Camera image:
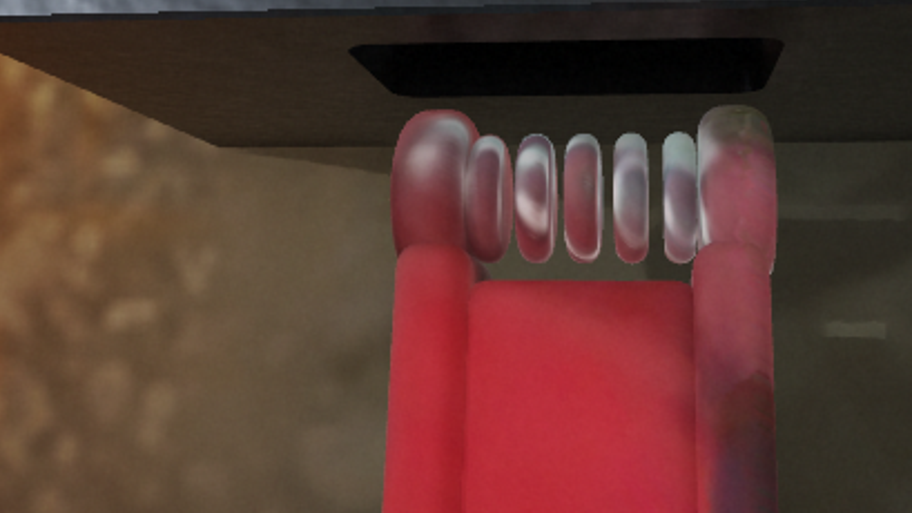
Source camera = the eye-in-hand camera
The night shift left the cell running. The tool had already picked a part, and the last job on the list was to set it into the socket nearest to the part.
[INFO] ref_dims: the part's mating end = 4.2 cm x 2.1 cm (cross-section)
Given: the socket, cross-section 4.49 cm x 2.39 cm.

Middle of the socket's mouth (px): (569, 70)
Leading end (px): (586, 110)
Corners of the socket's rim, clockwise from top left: (339, 44), (789, 36), (761, 92), (396, 97)
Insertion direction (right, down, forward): [0.00, -0.98, 0.20]
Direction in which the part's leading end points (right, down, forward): [0.01, -0.97, 0.26]
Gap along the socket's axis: 0.0028 m
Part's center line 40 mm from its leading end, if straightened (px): (586, 464)
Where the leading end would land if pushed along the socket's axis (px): (586, 88)
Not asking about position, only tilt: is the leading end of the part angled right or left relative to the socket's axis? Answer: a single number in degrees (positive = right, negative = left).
0
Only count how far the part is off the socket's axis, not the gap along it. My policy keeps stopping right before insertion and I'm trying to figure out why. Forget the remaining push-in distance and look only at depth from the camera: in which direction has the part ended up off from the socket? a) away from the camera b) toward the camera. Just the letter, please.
a
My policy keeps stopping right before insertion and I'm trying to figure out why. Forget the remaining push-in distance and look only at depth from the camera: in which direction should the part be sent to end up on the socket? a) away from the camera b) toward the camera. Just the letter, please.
b
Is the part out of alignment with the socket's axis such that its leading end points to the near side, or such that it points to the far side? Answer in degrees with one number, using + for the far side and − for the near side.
4
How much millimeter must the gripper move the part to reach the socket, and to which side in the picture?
2.0 mm to the left
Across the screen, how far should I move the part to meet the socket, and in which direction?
2.0 mm to the left
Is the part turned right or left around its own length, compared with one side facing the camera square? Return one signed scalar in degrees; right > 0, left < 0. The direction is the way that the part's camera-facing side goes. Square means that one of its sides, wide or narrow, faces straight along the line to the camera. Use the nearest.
-5
